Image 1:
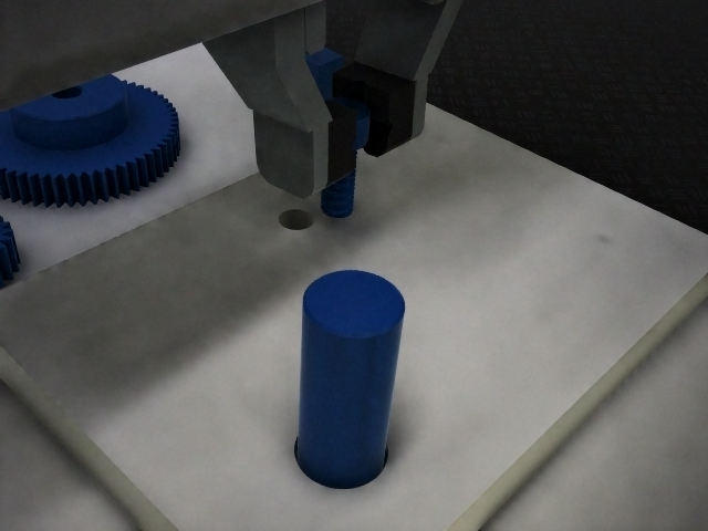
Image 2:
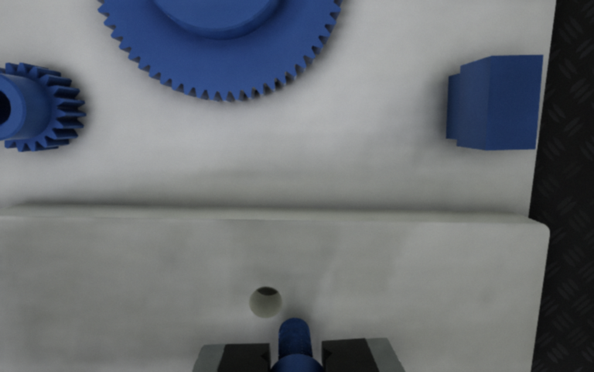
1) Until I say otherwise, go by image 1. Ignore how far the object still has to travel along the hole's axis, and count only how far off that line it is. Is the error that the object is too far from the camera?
Yes

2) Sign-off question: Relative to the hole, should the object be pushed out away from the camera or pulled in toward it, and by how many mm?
In toward the camera, 1 mm

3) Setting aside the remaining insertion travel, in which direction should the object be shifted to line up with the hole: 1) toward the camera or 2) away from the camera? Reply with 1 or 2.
1

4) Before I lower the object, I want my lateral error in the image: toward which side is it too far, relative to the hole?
The right.

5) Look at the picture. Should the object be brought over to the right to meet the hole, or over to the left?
left

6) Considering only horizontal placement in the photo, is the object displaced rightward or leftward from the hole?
It's displaced rightward.
